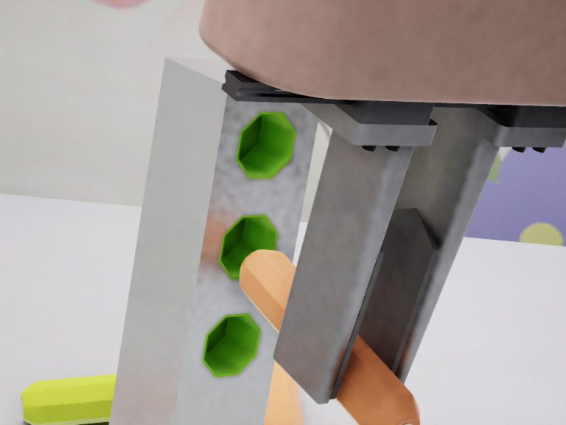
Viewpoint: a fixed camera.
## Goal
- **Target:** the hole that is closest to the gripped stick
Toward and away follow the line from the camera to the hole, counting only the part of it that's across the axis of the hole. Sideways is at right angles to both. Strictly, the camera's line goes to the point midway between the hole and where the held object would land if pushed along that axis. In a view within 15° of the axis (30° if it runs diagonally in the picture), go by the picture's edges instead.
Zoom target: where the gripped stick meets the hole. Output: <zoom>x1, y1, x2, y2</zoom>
<zoom>180, 190, 320, 330</zoom>
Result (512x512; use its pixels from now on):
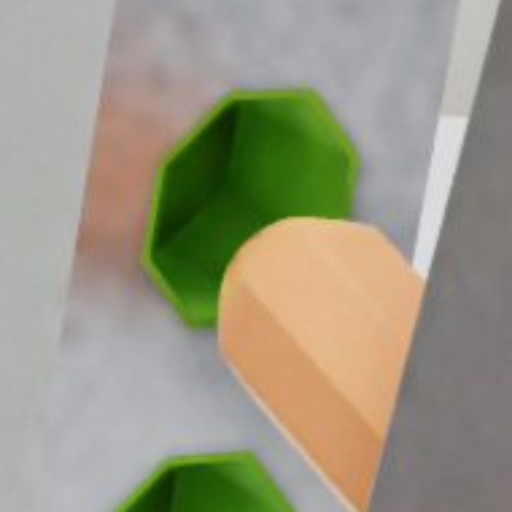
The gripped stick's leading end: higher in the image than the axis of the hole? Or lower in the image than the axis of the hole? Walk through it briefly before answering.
Leading end at (275, 269), hole at (251, 208)
Gap along the axis ≈ 6.1 mm
Pushed straight in, it lands at (236, 246)
Its miss has a component of 40.2 px down in the image
Scale that way ≈ 11.46 px/mm
Offset = 40.2 / 11.46 = 3.5 mm
So: lower
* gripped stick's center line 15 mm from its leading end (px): (363, 368)
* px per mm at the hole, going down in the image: 11.5
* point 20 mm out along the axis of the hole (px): (383, 285)
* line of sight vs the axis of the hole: 40°
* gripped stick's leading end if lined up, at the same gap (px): (290, 231)
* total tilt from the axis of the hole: 15°
